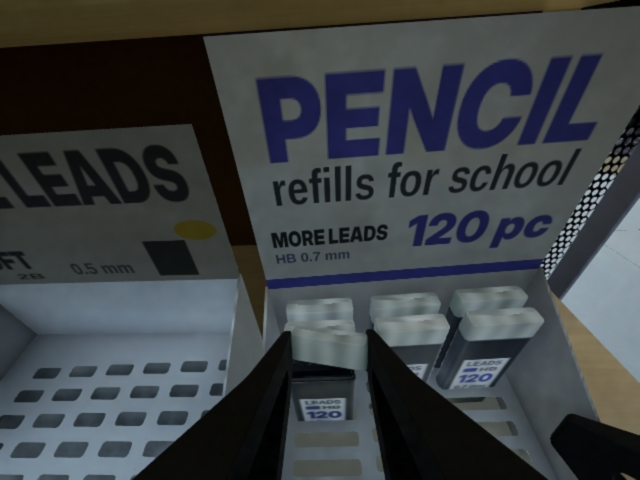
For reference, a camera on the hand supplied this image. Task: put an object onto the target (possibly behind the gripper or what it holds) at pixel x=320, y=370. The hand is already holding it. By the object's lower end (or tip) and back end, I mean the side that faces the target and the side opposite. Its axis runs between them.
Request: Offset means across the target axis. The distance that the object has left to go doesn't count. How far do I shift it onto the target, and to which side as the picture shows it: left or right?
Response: 4.3 mm to the left
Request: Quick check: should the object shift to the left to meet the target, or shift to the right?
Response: It should shift to the left.
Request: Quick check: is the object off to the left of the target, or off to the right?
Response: It's off to the right.
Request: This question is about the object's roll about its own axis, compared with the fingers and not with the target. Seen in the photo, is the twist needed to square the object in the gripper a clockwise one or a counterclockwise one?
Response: It's a counterclockwise twist.
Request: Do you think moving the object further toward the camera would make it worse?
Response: Yes
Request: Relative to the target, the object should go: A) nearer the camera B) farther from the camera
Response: B
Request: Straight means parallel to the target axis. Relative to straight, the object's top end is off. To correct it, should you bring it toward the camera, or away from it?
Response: toward
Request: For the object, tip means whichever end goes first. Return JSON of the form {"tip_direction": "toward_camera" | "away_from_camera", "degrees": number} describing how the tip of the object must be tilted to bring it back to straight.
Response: {"tip_direction": "away_from_camera", "degrees": 23}
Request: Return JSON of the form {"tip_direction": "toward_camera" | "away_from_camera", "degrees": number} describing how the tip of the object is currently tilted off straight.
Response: {"tip_direction": "toward_camera", "degrees": 23}
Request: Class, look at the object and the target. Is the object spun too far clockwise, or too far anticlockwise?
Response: clockwise
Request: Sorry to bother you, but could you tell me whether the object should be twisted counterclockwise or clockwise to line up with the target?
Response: Counterclockwise
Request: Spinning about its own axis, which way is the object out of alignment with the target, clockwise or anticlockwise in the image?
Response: It's out clockwise.
